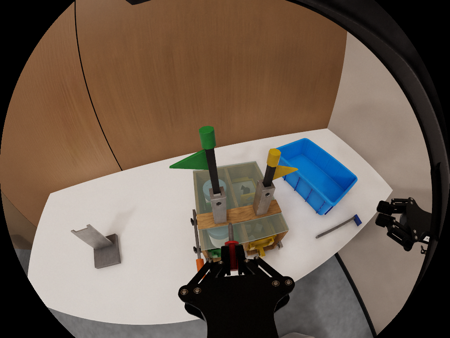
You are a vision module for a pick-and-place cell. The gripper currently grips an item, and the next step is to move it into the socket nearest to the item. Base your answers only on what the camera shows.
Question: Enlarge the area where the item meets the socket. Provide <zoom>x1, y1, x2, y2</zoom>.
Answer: <zoom>160, 170, 260, 270</zoom>
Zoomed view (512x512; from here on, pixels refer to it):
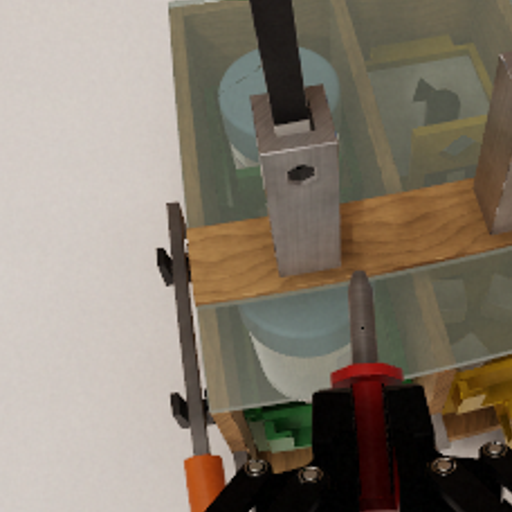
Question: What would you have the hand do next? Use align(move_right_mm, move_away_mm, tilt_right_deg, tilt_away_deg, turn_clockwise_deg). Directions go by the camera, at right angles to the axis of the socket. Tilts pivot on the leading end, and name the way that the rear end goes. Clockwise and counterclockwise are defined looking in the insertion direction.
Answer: align(-8.5, -2.6, 9, 2, 0)
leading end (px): (358, 272)
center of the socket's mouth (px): (301, 175)
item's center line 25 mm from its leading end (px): (365, 367)
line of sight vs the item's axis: 62.2°
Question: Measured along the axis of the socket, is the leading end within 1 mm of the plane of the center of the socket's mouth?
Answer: no
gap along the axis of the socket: 3.01 cm
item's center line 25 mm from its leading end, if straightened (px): (382, 365)
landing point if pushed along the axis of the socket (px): (334, 173)
